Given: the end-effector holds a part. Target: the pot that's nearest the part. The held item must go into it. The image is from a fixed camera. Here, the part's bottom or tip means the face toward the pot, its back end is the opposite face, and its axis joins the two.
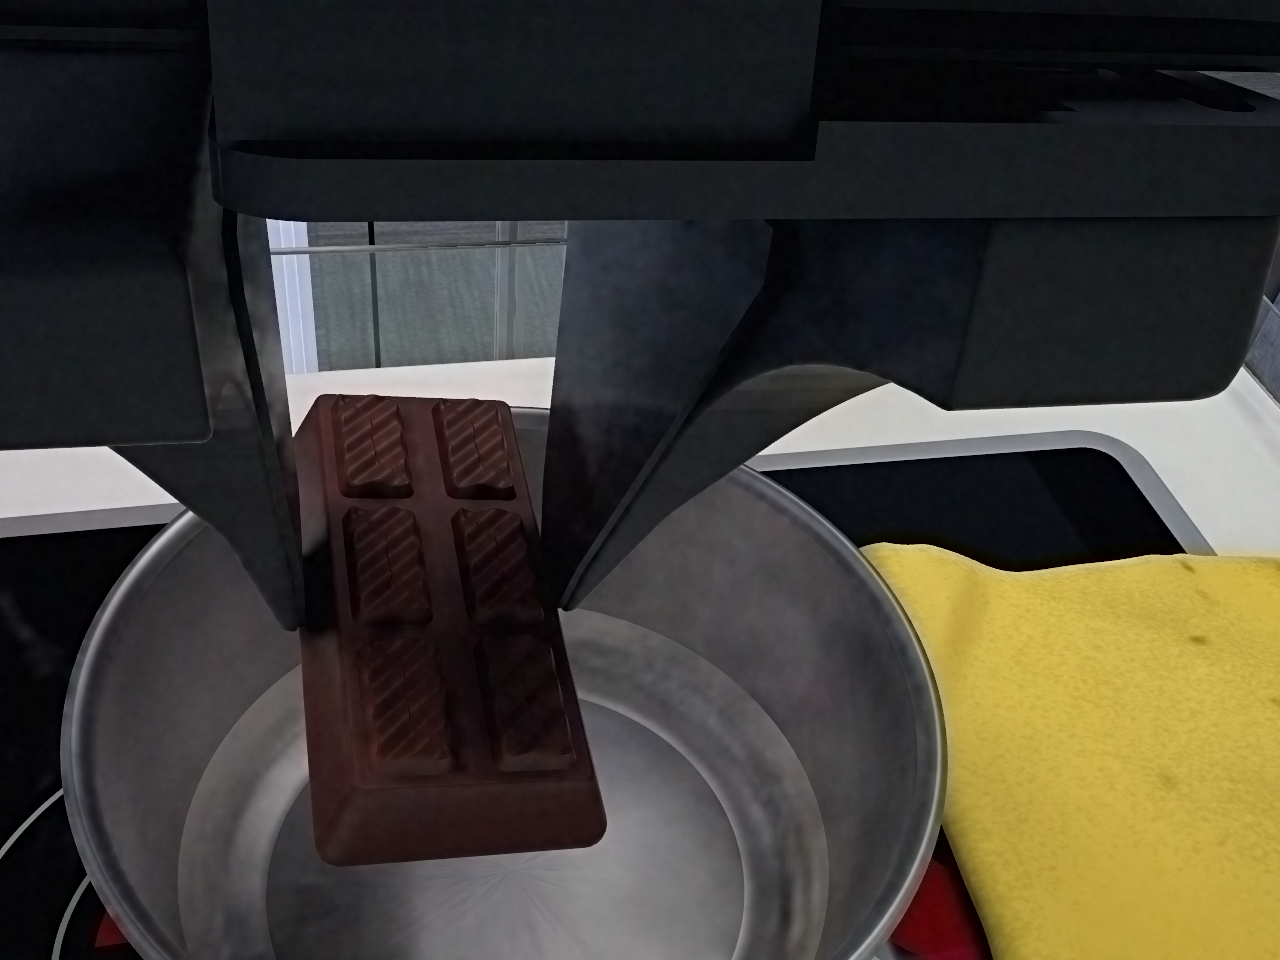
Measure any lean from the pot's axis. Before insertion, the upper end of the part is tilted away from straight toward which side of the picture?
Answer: Right
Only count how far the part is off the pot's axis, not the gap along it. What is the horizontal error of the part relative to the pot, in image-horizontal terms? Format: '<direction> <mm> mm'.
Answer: left 11.6 mm
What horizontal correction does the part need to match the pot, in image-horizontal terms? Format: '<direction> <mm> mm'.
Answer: right 11.6 mm
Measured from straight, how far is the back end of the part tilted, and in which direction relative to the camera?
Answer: 3°, toward the camera
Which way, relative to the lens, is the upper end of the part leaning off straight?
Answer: Toward the lens
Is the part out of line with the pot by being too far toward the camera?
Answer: No
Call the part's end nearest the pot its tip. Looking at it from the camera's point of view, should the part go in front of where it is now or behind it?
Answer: front
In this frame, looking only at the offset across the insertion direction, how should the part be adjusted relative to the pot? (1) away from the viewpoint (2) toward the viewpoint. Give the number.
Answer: 2
